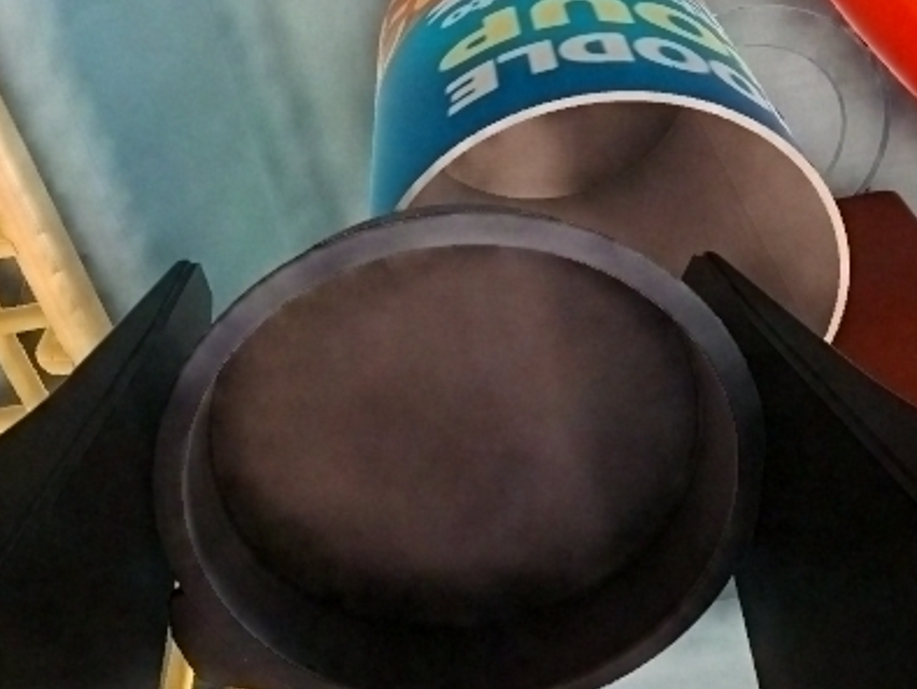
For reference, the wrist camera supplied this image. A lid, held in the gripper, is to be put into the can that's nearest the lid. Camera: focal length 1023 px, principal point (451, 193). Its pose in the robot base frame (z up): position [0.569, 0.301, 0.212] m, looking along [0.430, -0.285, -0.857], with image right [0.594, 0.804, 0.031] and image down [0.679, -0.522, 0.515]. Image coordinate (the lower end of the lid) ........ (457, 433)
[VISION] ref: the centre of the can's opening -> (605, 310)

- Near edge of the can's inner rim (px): (584, 101)
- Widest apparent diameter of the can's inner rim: 472 px
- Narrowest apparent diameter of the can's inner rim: 371 px
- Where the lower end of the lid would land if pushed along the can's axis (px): (453, 351)

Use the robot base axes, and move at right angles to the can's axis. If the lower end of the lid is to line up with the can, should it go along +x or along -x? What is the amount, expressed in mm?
+x, 6.6 mm

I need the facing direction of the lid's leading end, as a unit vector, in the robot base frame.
[0.11, -0.11, -0.99]

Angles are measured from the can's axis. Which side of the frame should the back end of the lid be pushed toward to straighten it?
Left

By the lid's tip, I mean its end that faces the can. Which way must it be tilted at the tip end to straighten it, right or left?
right

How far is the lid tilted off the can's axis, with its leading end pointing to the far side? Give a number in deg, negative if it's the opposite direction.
9

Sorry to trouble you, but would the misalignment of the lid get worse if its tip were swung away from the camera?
Yes

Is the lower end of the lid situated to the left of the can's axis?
Yes

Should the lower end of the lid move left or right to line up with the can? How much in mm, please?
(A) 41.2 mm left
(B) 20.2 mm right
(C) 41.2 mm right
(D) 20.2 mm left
B

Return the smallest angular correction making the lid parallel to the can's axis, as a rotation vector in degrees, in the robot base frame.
[6, 6, 0]

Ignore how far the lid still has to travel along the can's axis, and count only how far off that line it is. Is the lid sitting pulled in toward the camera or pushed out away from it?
Pushed out away from the camera, 3.1 mm.

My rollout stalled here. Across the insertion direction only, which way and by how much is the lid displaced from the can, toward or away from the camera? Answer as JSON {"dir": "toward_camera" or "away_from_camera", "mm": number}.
{"dir": "away_from_camera", "mm": 3.1}
